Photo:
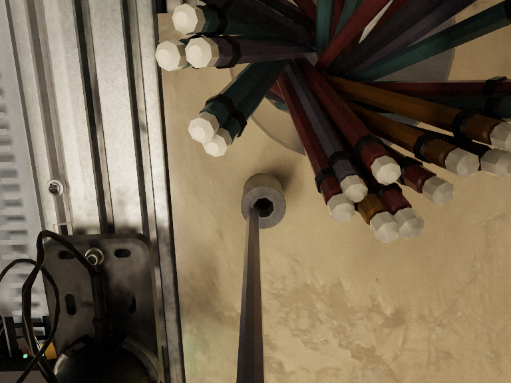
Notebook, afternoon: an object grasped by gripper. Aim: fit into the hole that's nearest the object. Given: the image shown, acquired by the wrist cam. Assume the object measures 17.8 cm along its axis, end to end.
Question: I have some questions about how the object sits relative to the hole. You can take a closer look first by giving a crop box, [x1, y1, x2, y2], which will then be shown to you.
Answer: [200, 170, 300, 270]
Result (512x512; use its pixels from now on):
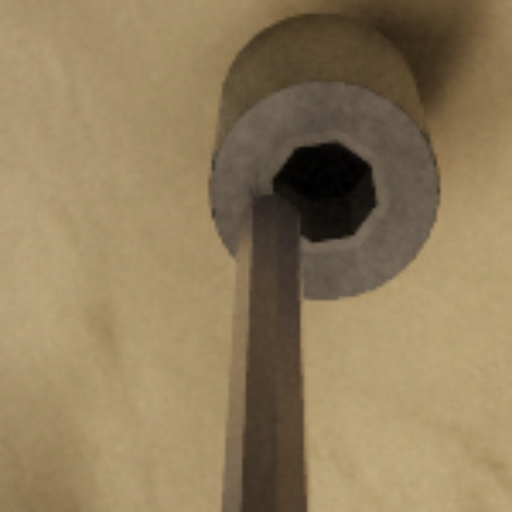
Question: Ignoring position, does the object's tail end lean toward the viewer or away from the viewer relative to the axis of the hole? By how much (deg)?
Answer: Toward, 1°
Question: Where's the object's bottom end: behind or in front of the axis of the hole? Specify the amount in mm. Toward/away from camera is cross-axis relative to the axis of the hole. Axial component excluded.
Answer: Behind, 2.6 mm
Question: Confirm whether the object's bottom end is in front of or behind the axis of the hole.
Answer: Behind
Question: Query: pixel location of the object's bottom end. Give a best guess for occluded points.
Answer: (270, 221)
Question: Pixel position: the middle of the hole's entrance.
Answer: (324, 192)
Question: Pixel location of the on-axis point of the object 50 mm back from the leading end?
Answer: (268, 372)
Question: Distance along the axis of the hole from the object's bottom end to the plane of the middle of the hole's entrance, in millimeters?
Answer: 2.4 mm
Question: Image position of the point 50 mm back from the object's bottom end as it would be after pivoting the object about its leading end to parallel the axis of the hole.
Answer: (266, 377)
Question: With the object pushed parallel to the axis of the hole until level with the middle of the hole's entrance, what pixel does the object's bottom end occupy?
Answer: (270, 215)
